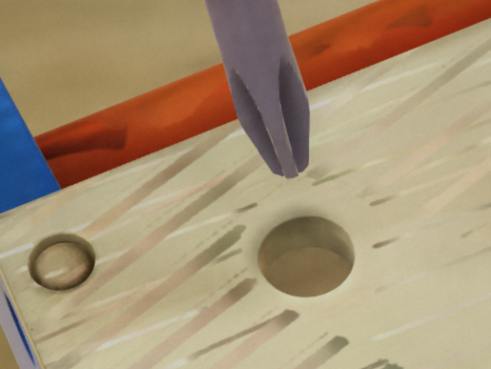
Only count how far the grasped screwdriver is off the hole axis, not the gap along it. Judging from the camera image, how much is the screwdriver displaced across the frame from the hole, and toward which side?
0.8 mm toward the left
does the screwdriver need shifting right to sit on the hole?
yes
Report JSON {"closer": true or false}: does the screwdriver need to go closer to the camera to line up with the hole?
{"closer": false}
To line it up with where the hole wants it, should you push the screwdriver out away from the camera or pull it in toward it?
Push out
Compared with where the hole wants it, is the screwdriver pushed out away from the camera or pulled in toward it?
Pulled in
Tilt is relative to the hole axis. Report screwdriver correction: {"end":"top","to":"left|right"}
{"end":"top","to":"right"}
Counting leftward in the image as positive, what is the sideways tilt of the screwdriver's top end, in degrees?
8°
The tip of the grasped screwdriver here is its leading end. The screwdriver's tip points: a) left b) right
b
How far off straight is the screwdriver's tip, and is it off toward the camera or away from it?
14°, toward the camera
